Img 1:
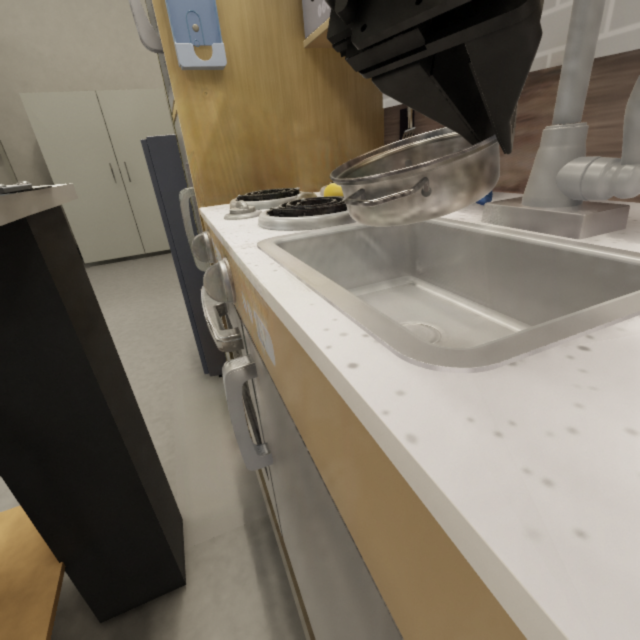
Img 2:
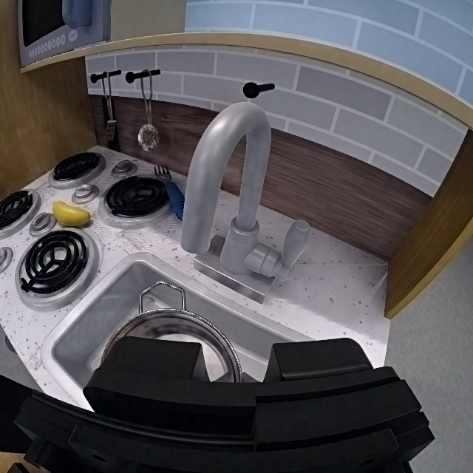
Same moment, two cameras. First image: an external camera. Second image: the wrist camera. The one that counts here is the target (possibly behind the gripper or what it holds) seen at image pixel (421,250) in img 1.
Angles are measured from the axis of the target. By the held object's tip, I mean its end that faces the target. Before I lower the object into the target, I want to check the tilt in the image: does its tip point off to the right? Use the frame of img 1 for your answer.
Yes

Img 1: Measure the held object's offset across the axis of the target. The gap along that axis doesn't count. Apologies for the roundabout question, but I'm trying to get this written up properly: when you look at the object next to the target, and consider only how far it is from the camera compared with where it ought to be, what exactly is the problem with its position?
It's too close to the camera

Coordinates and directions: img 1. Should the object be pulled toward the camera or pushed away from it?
pushed

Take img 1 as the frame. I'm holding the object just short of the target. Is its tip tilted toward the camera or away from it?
Away from the camera.

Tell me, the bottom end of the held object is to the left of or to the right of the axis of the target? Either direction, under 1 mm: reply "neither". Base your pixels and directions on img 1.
Left

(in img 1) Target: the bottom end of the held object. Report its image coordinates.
[420, 201]

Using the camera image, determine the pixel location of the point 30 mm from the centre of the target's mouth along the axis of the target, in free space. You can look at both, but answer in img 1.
[423, 207]

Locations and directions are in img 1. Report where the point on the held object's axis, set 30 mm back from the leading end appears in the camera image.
[412, 150]

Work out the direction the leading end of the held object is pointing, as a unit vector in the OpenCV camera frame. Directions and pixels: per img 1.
[0.30, 0.82, 0.49]

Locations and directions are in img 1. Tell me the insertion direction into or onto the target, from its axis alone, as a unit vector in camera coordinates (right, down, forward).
[0.09, 0.90, 0.43]

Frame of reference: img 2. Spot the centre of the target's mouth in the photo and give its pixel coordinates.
[175, 363]

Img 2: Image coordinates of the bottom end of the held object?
[176, 379]

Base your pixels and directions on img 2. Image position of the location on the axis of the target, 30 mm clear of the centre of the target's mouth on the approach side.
[171, 354]

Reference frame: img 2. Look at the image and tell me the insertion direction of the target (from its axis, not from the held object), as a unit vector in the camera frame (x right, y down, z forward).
[-0.10, 0.70, 0.70]

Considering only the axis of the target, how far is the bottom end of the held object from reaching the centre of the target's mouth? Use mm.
37 mm

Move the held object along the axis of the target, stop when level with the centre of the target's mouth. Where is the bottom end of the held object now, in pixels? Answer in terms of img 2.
[181, 386]

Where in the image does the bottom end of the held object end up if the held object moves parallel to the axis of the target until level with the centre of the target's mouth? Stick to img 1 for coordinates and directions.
[418, 260]
